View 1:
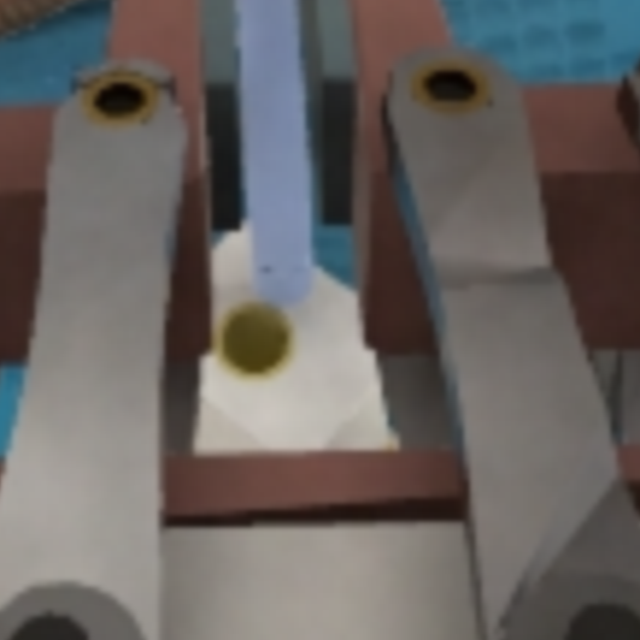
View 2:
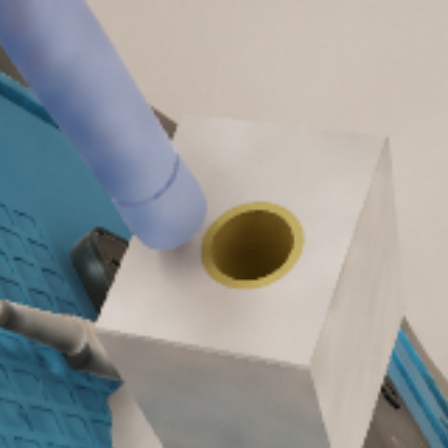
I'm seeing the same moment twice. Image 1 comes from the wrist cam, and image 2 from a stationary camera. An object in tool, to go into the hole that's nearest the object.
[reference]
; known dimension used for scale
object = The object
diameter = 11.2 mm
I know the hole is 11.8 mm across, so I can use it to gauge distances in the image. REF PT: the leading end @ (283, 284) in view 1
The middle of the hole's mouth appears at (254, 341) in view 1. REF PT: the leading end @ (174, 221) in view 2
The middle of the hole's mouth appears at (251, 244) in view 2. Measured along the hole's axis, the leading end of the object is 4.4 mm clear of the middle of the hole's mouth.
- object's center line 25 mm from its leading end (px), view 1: (278, 199)
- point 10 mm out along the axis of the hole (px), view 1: (250, 317)
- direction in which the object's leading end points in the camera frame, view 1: [0.10, 0.67, 0.74]
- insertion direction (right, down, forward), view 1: [0.11, 0.56, 0.82]
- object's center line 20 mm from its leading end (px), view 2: (108, 121)
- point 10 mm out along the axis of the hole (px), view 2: (237, 196)
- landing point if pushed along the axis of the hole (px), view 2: (182, 241)
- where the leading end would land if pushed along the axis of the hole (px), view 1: (284, 294)
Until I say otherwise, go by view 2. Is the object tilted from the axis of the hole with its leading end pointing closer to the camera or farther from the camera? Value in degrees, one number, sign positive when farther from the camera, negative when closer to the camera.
0
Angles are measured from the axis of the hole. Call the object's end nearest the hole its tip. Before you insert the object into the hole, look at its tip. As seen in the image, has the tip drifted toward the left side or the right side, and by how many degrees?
The right side, 8 degrees
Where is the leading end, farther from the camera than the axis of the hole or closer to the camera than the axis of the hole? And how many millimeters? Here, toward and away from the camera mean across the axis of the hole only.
4.9 mm farther
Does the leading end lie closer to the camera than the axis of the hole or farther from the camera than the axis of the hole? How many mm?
4.9 mm farther
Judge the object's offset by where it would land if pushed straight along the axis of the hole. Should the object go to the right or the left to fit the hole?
It should go to the right.
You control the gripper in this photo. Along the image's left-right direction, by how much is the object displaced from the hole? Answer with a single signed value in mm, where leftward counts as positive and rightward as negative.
+9.0 mm
